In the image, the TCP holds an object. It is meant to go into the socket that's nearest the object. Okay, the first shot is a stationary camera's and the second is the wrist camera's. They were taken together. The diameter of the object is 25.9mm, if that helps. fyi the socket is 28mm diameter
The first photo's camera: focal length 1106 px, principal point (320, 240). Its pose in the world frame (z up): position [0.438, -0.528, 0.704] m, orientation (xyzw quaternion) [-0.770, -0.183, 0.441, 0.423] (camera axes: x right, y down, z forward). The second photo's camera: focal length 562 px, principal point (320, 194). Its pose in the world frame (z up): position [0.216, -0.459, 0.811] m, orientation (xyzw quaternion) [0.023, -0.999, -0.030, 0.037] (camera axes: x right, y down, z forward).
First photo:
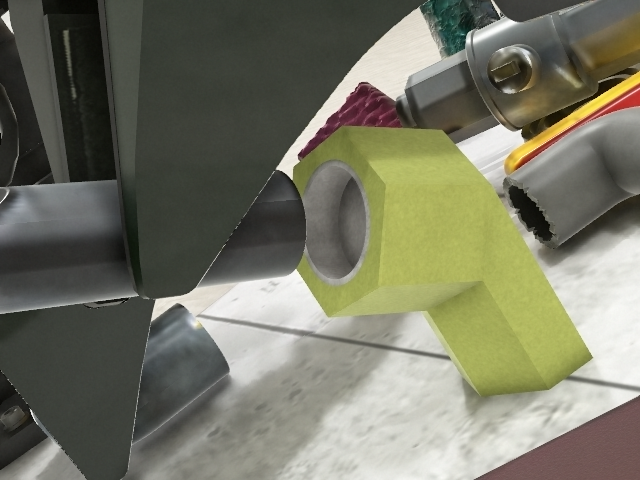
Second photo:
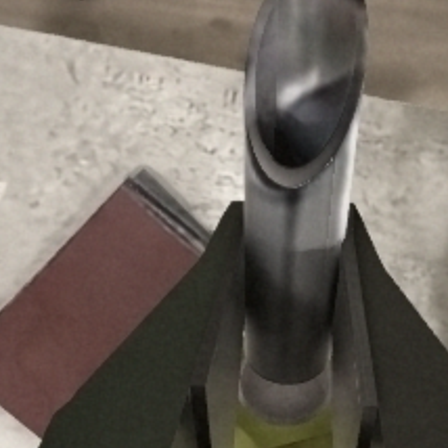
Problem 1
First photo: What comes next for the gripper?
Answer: Tilt the object's rear end 4 deg toward the top of the picture, pivoting on its leading end. Then push it straight in.
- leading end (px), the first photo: (277, 223)
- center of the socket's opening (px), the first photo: (333, 222)
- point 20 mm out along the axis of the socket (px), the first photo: (263, 223)
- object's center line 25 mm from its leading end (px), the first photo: (184, 232)
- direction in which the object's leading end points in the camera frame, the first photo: [0.83, -0.09, 0.56]
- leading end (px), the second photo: (288, 349)
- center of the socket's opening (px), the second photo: (285, 380)
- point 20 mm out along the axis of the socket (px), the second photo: (288, 340)
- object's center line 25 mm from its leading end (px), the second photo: (291, 287)
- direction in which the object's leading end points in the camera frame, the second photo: [-0.07, 0.83, 0.55]
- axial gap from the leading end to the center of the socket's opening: 16.0 mm
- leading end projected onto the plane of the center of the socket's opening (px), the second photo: (285, 380)
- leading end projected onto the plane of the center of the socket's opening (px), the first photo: (332, 222)

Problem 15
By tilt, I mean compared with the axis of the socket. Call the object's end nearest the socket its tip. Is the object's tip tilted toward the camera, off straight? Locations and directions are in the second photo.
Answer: Yes.
